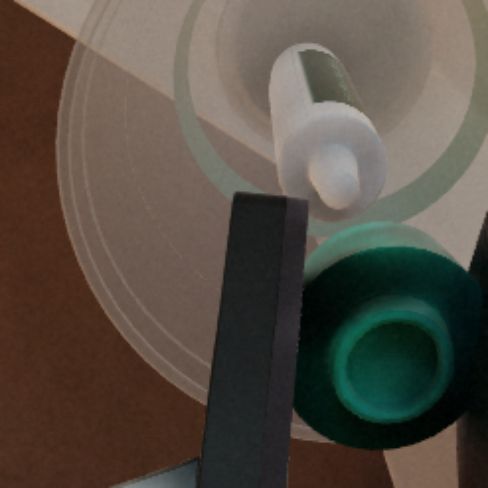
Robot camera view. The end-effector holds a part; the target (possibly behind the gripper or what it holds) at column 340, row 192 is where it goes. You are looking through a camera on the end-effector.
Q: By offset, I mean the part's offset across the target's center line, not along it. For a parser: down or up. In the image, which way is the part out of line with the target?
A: up

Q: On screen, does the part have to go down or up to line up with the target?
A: Down

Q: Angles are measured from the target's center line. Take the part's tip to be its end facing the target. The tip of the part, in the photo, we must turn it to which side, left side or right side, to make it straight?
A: left

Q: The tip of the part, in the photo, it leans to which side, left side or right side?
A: right

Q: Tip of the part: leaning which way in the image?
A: Right

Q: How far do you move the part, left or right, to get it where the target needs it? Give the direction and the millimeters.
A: 1.2 mm right

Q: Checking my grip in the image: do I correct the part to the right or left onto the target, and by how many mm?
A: Right, 1.2 mm

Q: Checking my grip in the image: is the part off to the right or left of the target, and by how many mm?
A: Left, 1.2 mm

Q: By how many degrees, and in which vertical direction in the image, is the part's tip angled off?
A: 7° down

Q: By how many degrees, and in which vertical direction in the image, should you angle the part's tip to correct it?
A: 7° up
